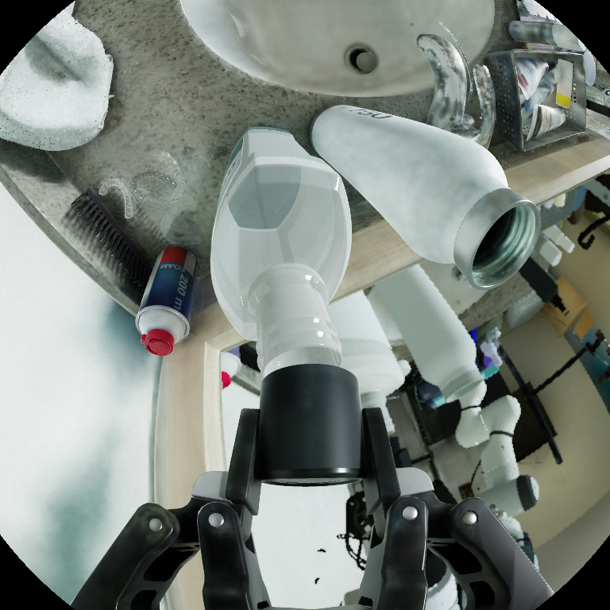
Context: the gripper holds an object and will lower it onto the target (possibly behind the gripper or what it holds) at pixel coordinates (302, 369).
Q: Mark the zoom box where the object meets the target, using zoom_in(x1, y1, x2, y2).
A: zoom_in(170, 330, 370, 530)
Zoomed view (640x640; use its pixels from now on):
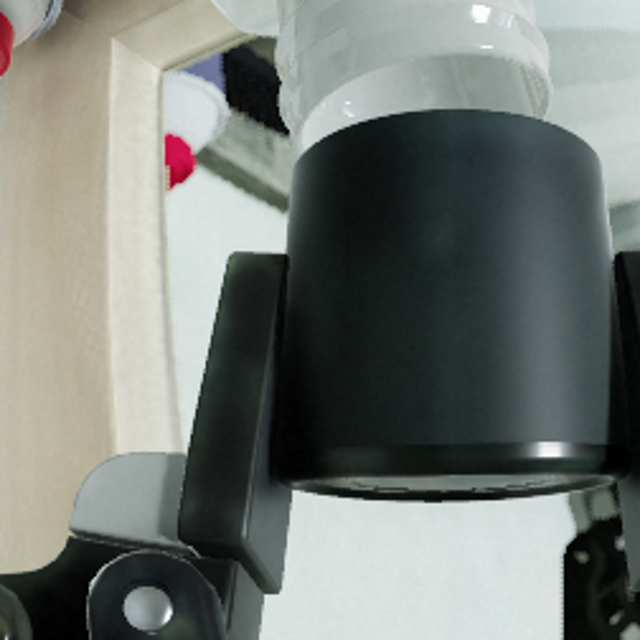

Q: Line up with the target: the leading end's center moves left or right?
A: left

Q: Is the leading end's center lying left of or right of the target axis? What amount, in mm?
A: 1.1 mm right

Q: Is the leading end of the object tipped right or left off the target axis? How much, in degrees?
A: 11° right

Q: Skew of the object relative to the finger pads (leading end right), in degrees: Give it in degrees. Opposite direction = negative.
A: 0

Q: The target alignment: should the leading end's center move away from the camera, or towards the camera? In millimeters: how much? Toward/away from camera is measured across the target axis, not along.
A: 8.0 mm towards

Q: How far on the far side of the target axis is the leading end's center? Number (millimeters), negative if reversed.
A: +8.0

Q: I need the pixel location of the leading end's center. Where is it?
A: x=446, y=184

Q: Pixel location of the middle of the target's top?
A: x=424, y=128

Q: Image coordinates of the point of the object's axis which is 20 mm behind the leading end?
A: x=449, y=327

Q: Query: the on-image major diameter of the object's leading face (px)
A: 310

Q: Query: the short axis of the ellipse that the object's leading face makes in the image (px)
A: 135

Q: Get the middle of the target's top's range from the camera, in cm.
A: 10.9 cm

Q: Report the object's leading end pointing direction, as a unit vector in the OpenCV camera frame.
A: [-0.01, -0.72, 0.69]

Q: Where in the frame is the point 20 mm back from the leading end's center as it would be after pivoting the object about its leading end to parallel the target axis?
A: x=481, y=323

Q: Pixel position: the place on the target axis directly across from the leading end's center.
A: x=432, y=160
